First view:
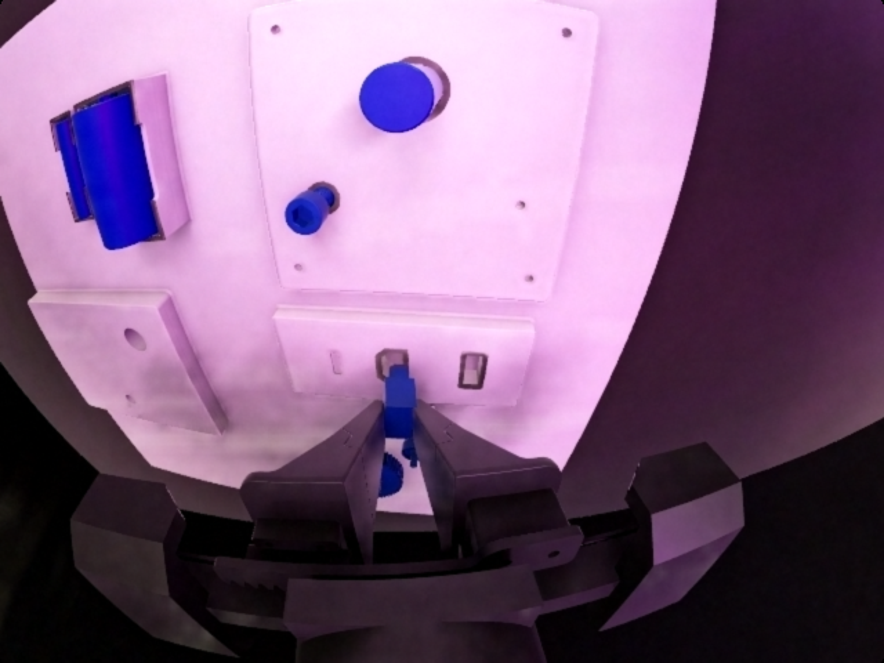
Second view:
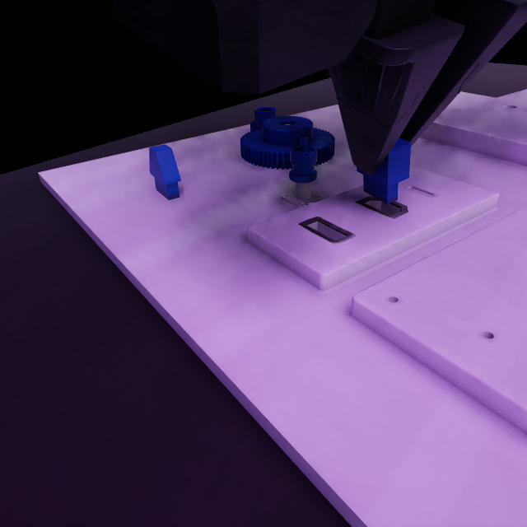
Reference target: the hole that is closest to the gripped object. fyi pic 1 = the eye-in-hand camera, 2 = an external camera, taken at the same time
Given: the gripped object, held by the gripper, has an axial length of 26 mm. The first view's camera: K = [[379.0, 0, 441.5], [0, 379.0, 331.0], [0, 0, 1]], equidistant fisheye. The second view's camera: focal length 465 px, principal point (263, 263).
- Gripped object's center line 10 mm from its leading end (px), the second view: (382, 174)
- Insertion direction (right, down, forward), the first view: [0.03, -0.63, 0.78]
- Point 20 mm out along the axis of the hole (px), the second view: (388, 164)
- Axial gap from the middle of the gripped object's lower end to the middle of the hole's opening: 6.4 mm
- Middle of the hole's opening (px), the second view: (384, 205)
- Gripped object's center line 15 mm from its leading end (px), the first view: (397, 402)
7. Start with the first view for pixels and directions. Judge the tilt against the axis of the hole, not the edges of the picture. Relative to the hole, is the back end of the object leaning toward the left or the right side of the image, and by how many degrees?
Toward the right side, 8 degrees
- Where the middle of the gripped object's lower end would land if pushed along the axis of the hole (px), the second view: (380, 207)
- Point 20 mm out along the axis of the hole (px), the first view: (386, 400)
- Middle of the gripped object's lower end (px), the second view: (381, 194)
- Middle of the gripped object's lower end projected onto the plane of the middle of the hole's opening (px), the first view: (398, 367)
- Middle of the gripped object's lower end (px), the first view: (396, 377)
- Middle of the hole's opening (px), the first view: (392, 367)
